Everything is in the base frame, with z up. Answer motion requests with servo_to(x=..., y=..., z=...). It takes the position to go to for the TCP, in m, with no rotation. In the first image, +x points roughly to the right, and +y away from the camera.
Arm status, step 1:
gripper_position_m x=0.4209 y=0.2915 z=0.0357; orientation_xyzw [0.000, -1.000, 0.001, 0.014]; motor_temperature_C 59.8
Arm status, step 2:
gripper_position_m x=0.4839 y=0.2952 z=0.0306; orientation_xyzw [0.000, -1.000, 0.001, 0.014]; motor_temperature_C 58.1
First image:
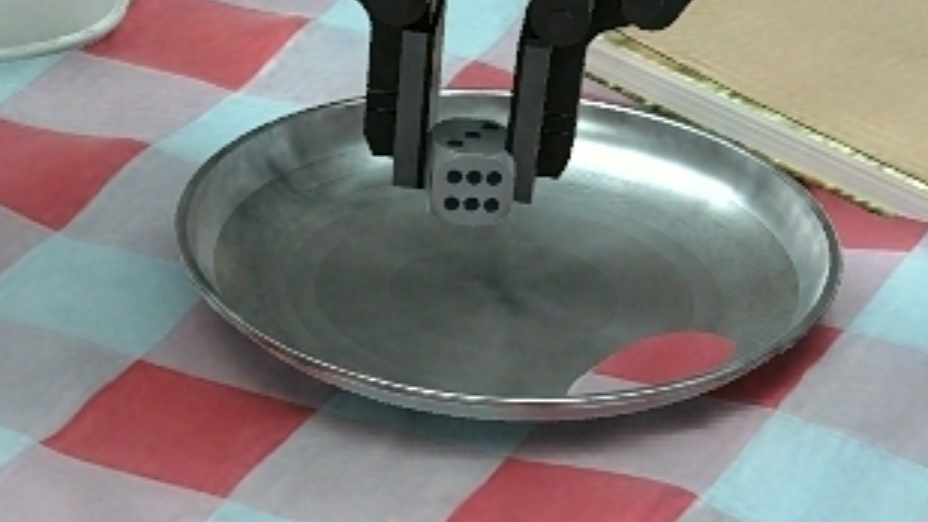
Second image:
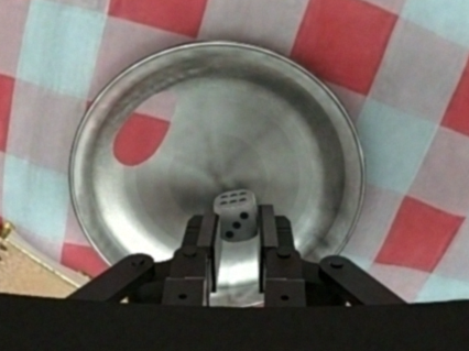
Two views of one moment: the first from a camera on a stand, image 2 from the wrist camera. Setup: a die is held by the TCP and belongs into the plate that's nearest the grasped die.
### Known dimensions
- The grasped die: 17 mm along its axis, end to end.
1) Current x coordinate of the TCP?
0.4839

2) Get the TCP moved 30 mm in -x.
servo_to(x=0.4539, y=0.2952, z=0.0306)

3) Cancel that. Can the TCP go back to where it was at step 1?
servo_to(x=0.4209, y=0.2915, z=0.0357)
